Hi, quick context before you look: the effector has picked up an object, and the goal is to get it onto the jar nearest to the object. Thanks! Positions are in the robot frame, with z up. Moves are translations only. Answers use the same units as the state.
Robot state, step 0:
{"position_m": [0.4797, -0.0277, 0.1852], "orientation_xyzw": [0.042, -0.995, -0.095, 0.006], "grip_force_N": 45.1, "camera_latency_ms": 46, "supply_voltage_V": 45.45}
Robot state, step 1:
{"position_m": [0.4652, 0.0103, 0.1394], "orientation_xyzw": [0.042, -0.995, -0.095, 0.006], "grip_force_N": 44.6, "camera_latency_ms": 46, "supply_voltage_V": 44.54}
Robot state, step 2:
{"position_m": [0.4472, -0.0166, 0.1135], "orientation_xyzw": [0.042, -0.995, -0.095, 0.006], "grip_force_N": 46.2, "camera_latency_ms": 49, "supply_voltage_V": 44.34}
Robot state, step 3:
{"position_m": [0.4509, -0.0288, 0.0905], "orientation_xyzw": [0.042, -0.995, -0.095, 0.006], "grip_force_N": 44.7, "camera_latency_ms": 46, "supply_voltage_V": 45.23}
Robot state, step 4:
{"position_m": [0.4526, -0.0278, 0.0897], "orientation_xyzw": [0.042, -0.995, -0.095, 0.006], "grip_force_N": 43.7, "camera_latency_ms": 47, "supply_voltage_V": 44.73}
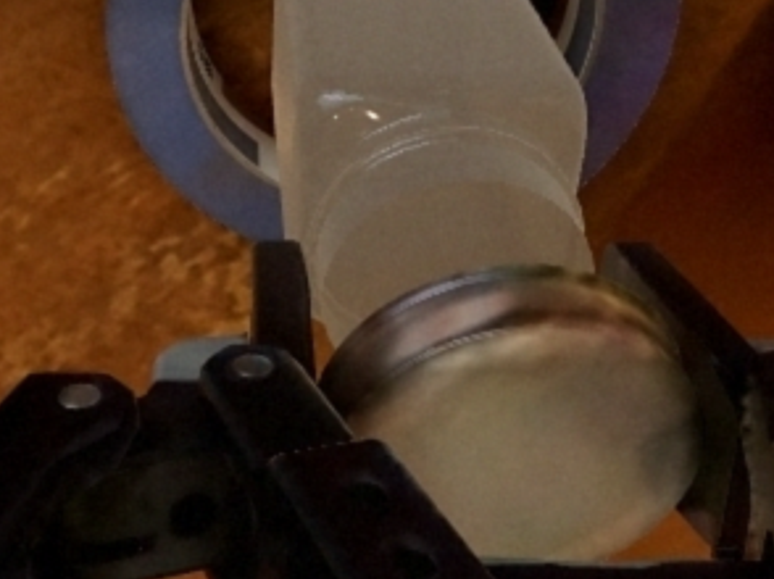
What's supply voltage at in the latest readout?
44.73 V
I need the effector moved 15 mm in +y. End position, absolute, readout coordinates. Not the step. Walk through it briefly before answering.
Now at [0.4526, -0.0278, 0.0897]
Move by [0.0000, 0.0150, 0.0000]
x: 0.4526 + 0.0000 = 0.4526
y: -0.0278 + 0.0150 = -0.0128
z: 0.0897 + 0.0000 = 0.0897
So: [0.4526, -0.0128, 0.0897]
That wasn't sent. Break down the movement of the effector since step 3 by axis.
[0.0017, 0.0010, -0.0008]
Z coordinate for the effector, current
0.0897
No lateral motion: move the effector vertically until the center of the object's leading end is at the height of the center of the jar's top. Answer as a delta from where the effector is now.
[0.0000, 0.0000, -0.0156]
